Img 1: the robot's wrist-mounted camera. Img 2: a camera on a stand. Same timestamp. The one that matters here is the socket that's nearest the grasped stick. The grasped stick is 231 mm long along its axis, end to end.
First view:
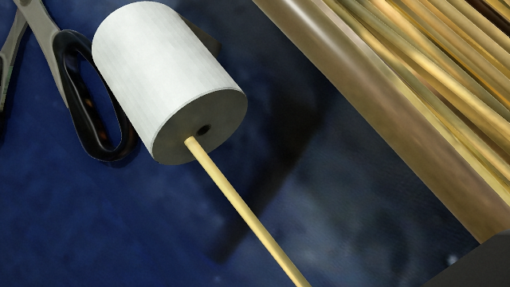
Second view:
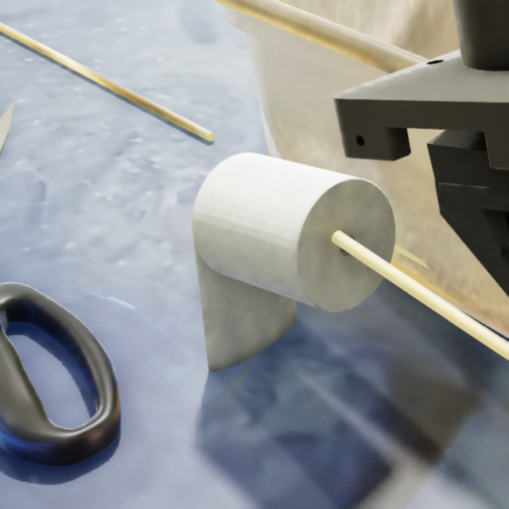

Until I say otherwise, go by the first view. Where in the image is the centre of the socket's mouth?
(203, 130)
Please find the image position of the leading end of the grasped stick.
(188, 139)
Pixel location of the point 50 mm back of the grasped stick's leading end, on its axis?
(280, 253)
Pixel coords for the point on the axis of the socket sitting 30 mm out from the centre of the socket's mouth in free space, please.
(251, 195)
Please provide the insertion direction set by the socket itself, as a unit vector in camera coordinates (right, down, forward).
[-0.58, -0.74, 0.34]
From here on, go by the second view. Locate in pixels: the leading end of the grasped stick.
(336, 236)
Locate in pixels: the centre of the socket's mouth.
(347, 245)
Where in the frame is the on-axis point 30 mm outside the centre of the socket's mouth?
(422, 267)
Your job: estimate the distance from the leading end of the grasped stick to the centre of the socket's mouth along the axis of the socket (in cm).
0.14 cm
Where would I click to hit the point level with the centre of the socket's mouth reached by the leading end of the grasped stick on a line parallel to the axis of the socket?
(333, 235)
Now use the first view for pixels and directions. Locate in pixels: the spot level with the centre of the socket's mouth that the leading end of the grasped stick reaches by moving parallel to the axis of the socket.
(186, 136)
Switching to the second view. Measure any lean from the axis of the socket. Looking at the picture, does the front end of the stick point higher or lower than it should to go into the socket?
higher
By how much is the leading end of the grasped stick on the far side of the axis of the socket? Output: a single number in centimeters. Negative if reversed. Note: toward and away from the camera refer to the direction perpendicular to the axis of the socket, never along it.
-0.69
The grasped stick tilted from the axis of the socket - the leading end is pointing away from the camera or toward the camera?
toward
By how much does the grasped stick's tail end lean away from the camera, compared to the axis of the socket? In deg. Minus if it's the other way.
8
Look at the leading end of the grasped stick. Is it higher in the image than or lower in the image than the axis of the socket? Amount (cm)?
higher, 0.16 cm
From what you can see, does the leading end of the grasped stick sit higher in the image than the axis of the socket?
yes
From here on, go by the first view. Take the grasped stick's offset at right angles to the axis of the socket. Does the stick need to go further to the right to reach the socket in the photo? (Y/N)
Y
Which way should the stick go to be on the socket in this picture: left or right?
right
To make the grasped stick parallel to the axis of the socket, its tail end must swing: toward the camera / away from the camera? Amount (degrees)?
toward, 15°
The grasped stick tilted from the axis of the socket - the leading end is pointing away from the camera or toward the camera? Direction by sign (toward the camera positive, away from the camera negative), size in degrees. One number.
15
